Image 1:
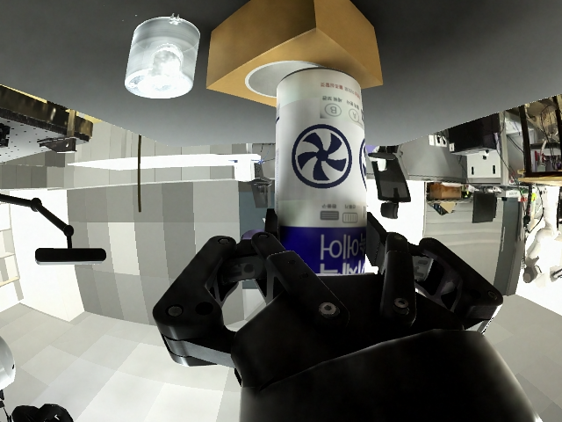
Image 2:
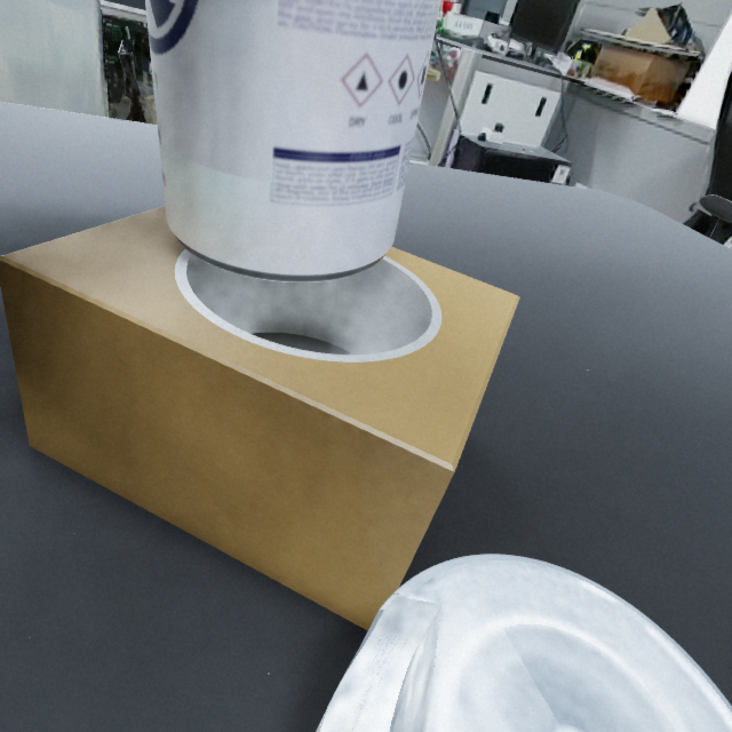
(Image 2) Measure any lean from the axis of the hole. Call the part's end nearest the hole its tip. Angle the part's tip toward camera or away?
toward
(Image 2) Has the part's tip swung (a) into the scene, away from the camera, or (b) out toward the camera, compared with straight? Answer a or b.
a
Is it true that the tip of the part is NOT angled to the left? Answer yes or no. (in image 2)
yes
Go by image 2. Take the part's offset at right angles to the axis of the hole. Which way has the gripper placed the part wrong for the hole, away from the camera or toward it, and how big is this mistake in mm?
Away from the camera, 17.0 mm.
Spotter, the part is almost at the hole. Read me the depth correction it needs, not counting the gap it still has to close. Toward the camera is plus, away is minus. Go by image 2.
+17.0 mm
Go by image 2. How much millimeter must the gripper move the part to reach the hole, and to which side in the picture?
10.4 mm to the right
